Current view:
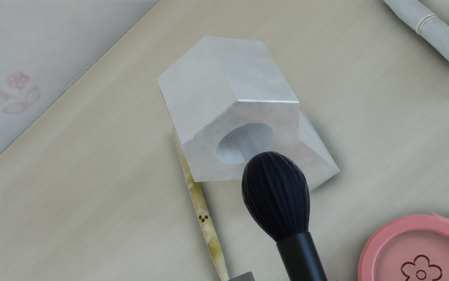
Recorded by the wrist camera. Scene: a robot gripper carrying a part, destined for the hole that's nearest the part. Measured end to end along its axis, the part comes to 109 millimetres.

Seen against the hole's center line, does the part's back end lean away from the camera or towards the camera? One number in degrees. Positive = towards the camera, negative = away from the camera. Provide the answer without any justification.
-11

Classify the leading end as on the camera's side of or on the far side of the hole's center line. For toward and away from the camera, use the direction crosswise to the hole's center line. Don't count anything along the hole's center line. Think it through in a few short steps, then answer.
Leading end at (260, 154), hole at (245, 144)
Gap along the axis ≈ 12.0 mm
Pushed straight in, it lands at (250, 134)
Its miss has a component of 6.5 px towards the camera
Scale that way ≈ 1.25 px/mm
Offset = 6.5 / 1.25 = 5.2 mm
So: camera's side

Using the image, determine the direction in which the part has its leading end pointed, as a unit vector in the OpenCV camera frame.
[-0.31, -0.86, 0.40]

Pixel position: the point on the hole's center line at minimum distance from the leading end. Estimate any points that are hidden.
(255, 164)

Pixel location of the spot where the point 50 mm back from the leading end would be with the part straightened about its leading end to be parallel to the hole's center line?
(312, 257)

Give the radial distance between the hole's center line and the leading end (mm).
6.6 mm
